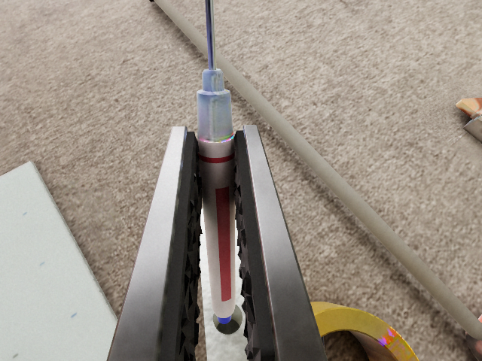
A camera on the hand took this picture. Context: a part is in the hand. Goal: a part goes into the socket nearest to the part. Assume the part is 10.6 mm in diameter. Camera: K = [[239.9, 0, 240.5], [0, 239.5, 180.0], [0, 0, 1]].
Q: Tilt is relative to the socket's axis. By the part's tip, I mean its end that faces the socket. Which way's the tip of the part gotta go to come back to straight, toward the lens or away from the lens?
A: Away

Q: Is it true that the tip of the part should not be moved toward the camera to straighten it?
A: Yes

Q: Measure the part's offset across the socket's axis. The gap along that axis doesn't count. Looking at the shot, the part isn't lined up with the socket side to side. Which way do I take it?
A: Right

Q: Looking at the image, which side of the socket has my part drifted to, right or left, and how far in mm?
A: Left, 1.6 mm

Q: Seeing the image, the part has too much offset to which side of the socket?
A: The left
